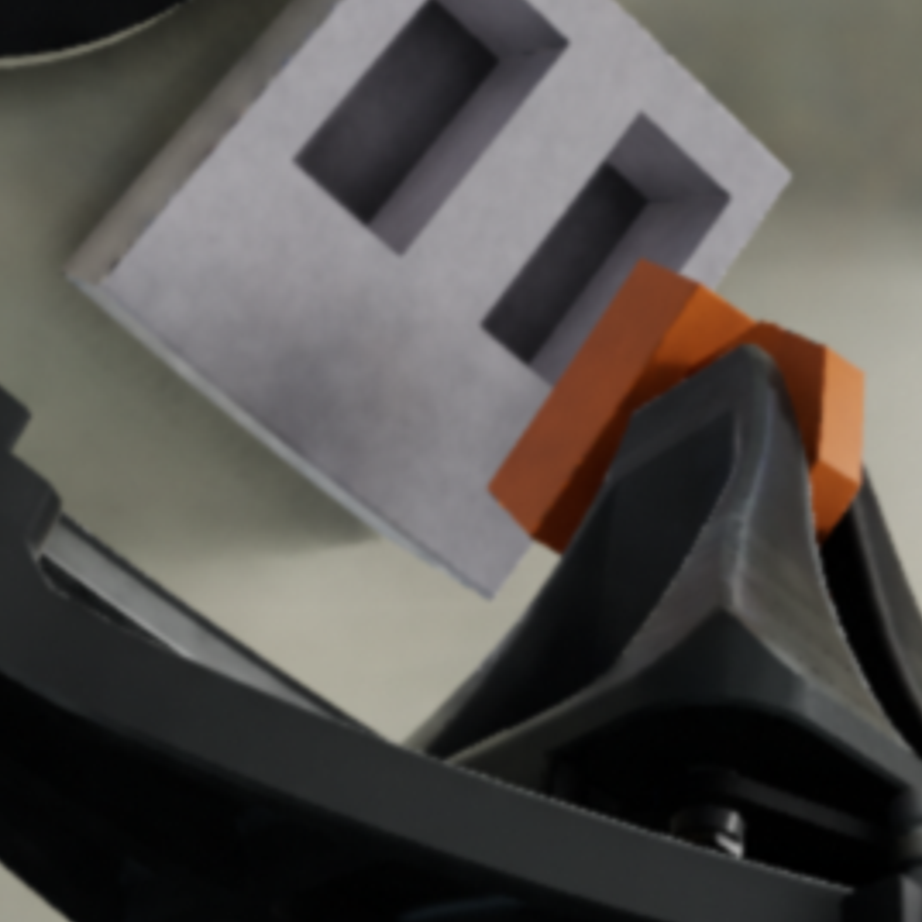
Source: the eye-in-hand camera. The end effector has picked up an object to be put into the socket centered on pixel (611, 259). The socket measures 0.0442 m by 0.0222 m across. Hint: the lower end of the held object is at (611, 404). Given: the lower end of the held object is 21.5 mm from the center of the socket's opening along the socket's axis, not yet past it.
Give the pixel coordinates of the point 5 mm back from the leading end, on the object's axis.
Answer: (623, 412)
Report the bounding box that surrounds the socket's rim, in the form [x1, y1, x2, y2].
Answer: [478, 110, 732, 411]
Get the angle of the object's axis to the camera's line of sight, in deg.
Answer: 25°
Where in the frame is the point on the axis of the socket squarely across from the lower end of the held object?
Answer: (676, 262)
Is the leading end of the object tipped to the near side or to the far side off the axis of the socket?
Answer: far side
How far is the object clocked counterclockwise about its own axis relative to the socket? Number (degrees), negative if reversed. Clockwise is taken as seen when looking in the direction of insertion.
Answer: 7
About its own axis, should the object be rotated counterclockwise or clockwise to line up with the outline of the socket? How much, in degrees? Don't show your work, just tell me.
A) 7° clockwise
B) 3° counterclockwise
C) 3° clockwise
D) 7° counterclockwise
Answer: A
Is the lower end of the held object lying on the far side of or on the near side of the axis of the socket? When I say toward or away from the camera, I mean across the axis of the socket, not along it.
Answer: near side
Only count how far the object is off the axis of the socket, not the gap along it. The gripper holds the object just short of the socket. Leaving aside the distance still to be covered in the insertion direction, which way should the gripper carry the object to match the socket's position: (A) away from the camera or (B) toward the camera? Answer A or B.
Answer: A
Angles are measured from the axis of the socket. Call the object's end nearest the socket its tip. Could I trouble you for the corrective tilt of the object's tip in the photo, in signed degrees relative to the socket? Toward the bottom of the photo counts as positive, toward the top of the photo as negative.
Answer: +9°
